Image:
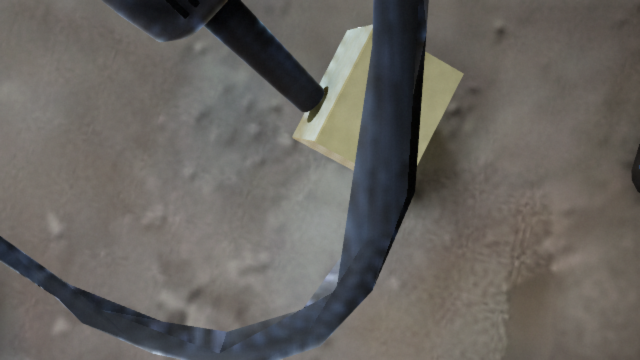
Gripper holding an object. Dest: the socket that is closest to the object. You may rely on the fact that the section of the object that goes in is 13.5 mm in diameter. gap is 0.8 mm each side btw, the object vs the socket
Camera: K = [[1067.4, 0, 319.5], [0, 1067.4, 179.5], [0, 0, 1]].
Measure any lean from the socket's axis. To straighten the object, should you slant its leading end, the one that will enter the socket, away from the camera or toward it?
toward
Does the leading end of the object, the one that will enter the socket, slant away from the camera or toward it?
away
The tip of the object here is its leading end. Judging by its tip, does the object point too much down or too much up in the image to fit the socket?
down
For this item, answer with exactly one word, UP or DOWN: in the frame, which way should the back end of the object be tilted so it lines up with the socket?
DOWN
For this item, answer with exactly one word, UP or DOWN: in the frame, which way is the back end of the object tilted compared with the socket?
UP
